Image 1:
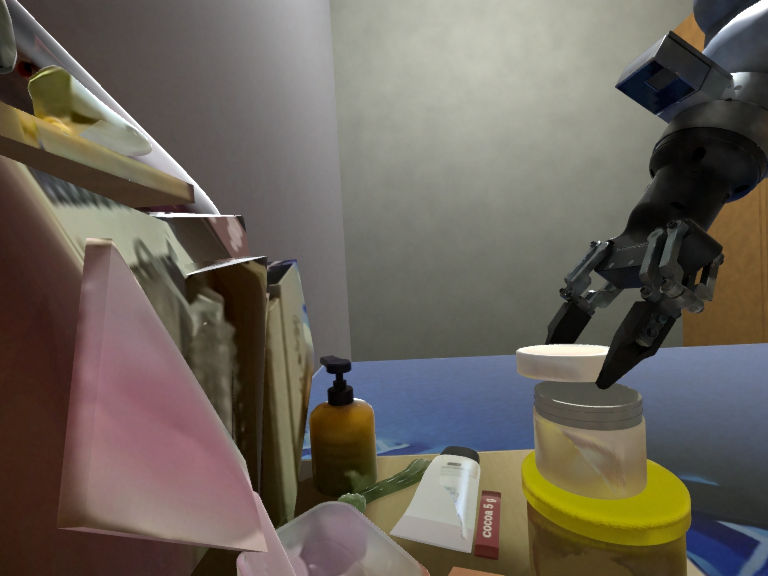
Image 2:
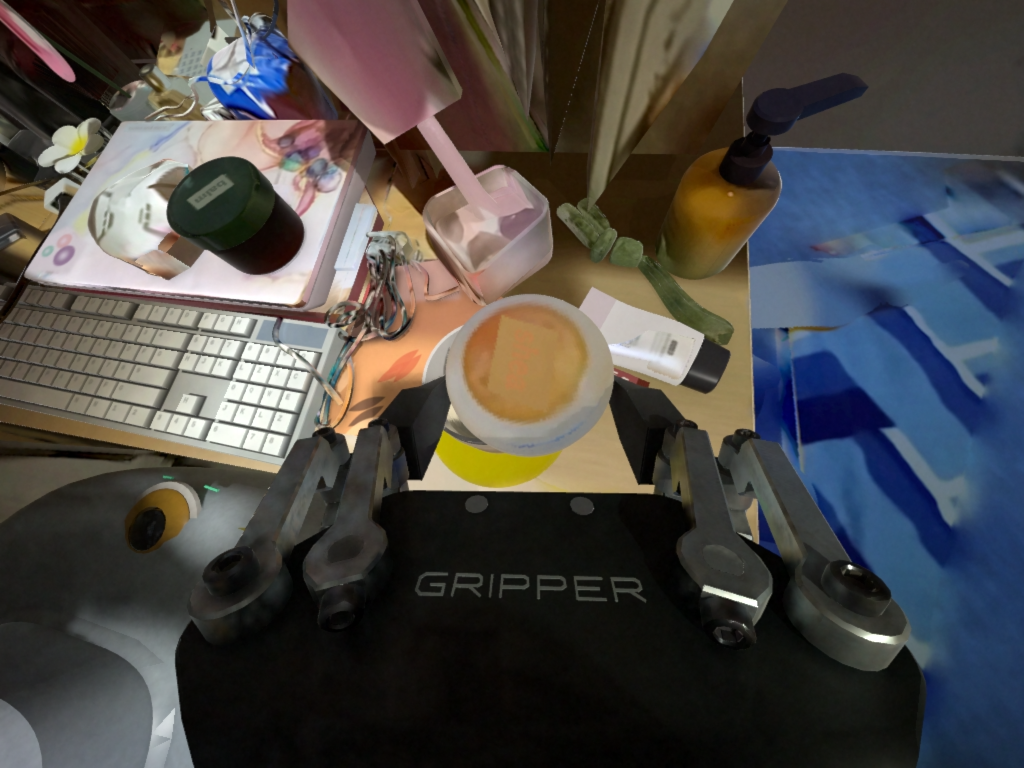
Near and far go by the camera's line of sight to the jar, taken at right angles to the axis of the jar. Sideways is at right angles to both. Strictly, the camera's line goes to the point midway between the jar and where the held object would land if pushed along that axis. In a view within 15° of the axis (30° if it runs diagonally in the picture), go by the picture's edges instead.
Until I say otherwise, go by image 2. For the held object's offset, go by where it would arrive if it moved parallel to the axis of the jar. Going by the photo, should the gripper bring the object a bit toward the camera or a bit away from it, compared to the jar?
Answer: A bit away from the camera, 12.6 mm.

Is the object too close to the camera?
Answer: Yes.

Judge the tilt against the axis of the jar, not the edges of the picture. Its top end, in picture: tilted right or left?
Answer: right

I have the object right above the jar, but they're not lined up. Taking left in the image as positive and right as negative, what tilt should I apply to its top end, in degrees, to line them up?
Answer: 3.5°

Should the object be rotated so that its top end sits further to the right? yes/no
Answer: no

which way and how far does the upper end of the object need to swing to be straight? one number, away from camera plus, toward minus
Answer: +2.5°

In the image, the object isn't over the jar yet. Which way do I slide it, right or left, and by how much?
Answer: Left, 18.9 mm

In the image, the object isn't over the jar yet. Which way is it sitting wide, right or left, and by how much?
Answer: Right, 18.9 mm
